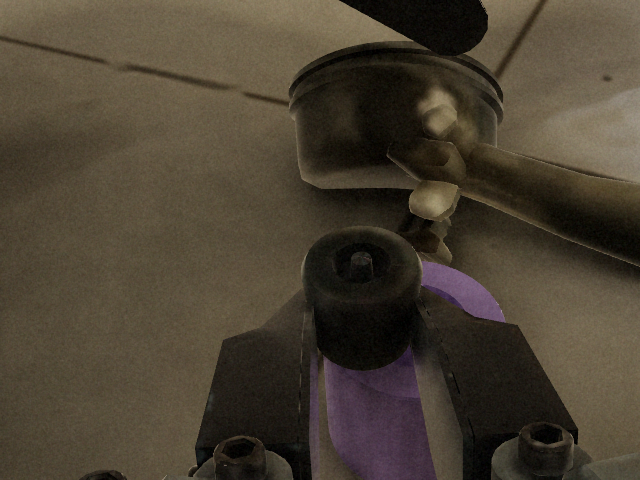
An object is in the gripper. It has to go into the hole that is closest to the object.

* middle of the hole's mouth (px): [413, 322]
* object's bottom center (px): [362, 336]
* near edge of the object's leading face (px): [360, 375]
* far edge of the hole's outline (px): [412, 283]
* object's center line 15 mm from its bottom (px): [361, 278]
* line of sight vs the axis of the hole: 41.6°
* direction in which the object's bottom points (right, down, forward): [0.05, 0.75, 0.66]
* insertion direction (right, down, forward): [0.05, 0.74, 0.67]
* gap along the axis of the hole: 13.4 mm
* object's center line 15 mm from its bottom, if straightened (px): [361, 279]
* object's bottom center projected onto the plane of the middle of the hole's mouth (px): [363, 381]
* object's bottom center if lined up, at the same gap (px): [415, 277]
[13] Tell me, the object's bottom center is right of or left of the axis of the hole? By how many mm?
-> 9.8 mm left
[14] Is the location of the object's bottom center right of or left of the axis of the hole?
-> left
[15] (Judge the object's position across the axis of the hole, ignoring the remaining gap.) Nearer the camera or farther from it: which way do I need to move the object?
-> Farther from it.
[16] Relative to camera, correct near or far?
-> Far
